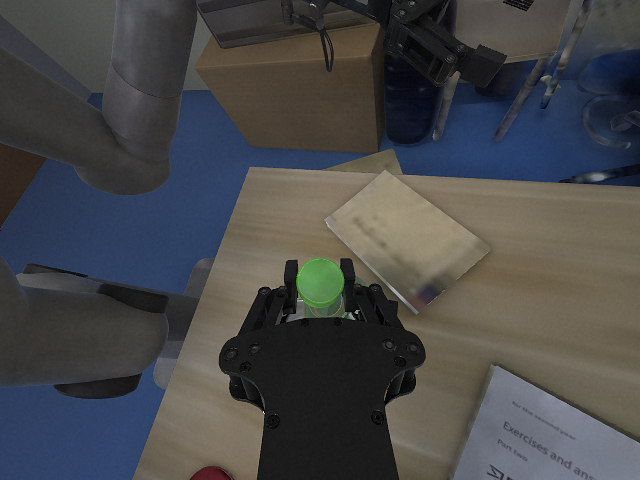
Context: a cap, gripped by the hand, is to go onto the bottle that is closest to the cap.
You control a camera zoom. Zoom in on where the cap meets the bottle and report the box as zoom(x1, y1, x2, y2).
zoom(270, 240, 370, 340)
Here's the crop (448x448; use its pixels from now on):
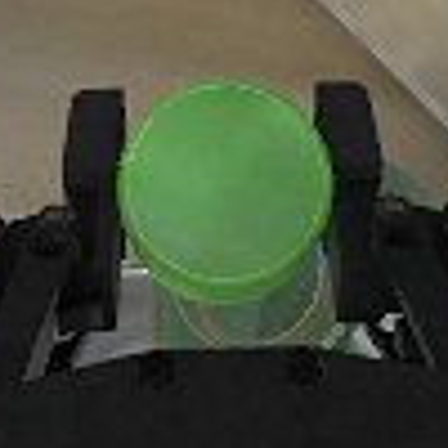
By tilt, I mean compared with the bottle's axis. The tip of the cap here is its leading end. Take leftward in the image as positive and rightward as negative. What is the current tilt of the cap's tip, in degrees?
15°
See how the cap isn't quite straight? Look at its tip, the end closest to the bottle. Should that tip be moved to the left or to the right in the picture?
Right
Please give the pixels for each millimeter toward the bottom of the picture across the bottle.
6.8
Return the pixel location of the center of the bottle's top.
(248, 268)
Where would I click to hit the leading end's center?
(222, 202)
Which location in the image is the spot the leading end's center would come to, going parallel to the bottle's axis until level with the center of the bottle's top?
(230, 208)
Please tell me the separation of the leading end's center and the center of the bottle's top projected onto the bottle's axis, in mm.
4.7
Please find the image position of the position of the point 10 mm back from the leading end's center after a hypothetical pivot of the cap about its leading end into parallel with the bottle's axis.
(204, 188)
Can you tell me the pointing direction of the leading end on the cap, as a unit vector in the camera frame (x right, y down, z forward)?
[0.00, 0.35, 0.94]
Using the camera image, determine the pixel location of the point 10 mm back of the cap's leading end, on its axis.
(222, 189)
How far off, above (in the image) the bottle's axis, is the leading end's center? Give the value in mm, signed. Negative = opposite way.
+9.2
